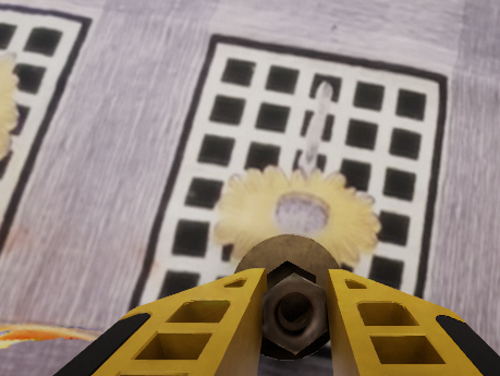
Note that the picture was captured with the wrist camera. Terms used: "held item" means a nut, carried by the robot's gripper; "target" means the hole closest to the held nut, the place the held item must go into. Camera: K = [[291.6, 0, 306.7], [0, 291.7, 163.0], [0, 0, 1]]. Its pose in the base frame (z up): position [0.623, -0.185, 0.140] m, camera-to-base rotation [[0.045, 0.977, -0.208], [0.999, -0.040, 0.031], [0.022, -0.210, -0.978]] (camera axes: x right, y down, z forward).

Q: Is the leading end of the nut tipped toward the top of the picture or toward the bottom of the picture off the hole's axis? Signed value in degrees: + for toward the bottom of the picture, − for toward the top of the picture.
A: 6.8

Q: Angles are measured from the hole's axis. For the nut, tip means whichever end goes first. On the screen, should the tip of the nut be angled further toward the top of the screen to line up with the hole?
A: Yes

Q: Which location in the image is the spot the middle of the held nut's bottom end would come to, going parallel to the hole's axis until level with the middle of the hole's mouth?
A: (295, 304)

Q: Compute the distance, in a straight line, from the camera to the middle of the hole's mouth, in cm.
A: 10.8 cm

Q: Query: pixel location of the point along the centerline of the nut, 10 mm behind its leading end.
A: (294, 311)

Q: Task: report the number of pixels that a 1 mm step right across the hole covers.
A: 3.0

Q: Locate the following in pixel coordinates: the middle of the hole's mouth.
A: (287, 295)

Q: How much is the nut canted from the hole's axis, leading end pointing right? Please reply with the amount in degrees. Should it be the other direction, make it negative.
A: 0.2

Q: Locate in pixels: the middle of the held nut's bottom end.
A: (295, 306)

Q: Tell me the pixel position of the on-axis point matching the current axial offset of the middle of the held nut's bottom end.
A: (287, 296)

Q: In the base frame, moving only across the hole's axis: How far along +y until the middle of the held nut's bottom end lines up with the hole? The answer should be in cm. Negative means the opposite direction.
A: -0.24

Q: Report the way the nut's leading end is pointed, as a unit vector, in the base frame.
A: [0.12, 0.00, -0.99]

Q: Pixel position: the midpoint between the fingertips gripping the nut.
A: (295, 281)

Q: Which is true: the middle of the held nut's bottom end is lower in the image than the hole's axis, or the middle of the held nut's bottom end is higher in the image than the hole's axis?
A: lower

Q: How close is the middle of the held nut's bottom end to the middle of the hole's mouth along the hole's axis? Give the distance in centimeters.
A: Unclear when looking along the axis: roughly 0.00 to 0.90 cm. A side view would settle it.
